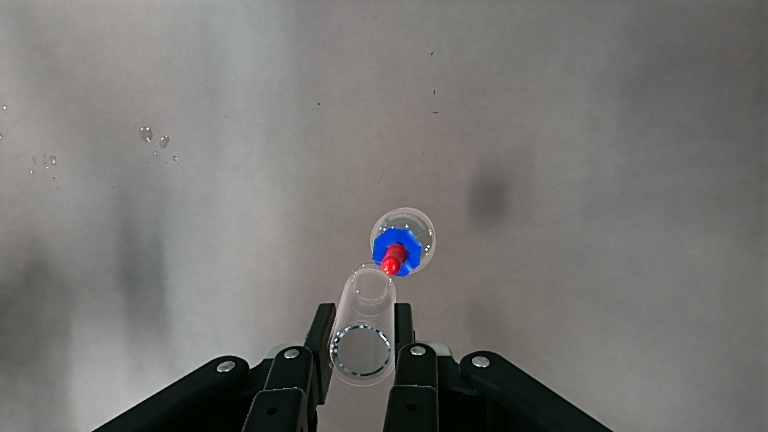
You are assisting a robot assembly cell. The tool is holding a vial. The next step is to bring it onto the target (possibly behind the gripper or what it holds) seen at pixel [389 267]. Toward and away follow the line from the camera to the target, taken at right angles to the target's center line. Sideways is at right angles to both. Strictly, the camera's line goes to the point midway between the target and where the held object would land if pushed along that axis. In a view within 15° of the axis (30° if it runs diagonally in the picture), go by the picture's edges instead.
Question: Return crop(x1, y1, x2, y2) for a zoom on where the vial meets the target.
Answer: crop(330, 220, 430, 320)
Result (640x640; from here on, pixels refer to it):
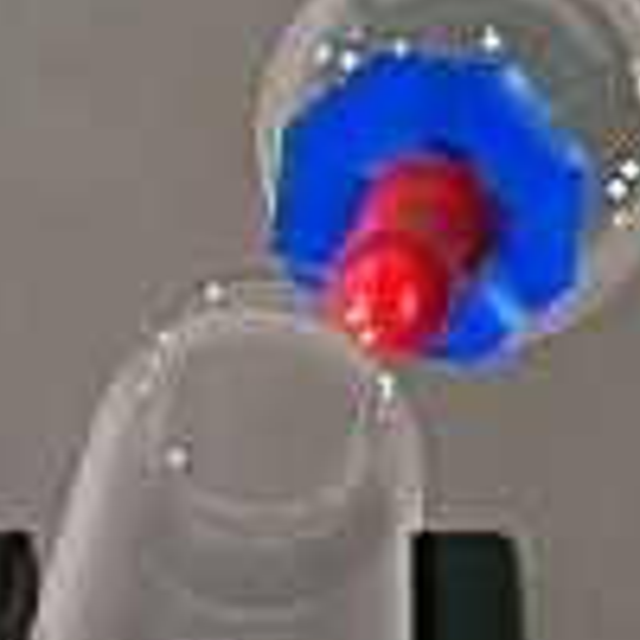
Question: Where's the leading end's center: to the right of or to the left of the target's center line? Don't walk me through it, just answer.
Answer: Left
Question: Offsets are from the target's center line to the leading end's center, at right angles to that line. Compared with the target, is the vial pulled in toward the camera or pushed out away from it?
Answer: Pushed out
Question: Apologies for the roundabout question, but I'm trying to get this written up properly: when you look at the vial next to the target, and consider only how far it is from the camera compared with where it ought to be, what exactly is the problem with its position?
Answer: It's too far from the camera
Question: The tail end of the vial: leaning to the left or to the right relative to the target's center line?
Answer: Right
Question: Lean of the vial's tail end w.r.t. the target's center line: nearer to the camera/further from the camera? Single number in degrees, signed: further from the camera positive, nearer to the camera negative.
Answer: +3
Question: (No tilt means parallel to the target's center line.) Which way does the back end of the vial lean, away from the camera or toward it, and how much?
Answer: Away from the camera, 3 degrees.
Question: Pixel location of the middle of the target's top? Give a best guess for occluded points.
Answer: (382, 304)
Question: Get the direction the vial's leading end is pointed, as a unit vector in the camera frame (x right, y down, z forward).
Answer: [0.01, -0.22, 0.98]
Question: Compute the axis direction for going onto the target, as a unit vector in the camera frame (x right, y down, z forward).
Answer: [0.14, -0.09, 0.99]
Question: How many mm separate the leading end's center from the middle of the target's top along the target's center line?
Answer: 24.6 mm
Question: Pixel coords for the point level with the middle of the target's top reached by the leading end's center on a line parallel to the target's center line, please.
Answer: (308, 314)
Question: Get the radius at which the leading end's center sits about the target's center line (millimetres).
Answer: 7.4 mm
